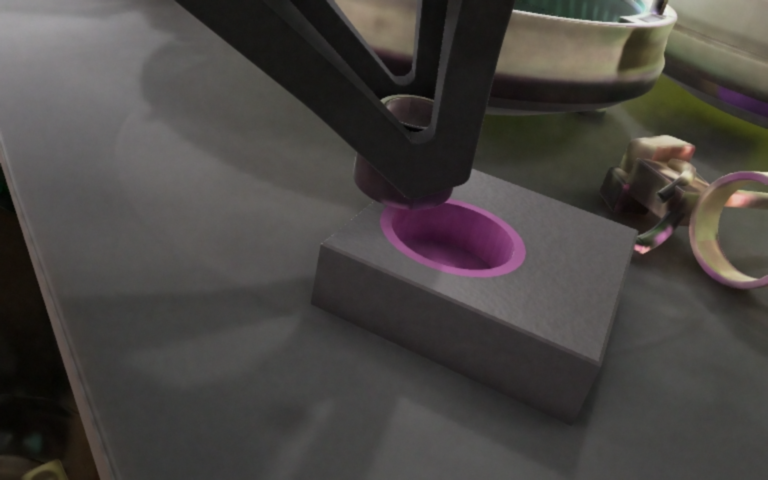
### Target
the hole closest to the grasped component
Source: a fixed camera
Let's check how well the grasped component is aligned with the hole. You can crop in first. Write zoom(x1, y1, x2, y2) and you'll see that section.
zoom(170, 50, 560, 440)
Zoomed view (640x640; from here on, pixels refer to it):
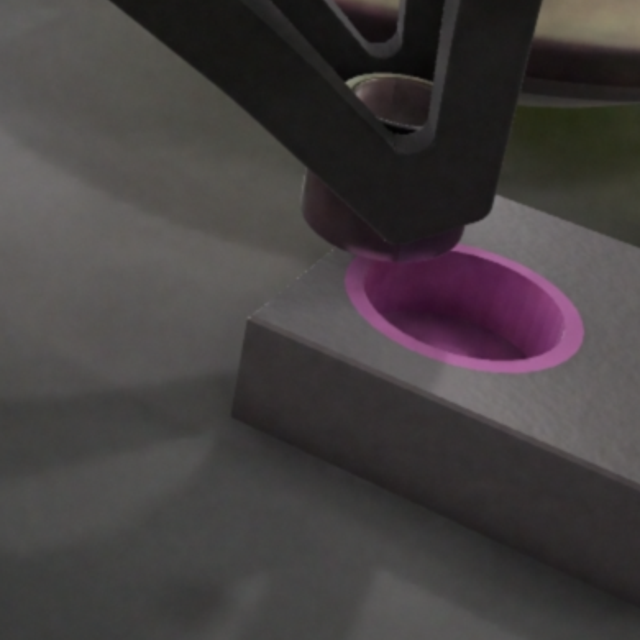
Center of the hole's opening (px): (464, 300)
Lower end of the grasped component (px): (381, 217)
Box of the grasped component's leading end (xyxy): [299, 175, 462, 264]
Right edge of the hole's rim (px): (565, 326)
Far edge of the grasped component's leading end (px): (394, 179)
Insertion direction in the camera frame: [-0.19, 0.84, 0.51]
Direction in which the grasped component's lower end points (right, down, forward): [-0.16, 0.80, 0.58]
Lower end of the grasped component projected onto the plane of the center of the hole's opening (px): (374, 249)
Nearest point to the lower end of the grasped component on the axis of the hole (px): (474, 268)
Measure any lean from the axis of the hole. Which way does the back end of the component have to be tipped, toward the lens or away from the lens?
Away from the lens
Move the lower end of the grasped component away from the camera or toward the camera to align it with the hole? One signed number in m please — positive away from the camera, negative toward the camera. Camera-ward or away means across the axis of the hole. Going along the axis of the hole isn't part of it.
-0.0084
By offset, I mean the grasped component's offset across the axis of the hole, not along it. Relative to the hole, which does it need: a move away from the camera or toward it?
toward
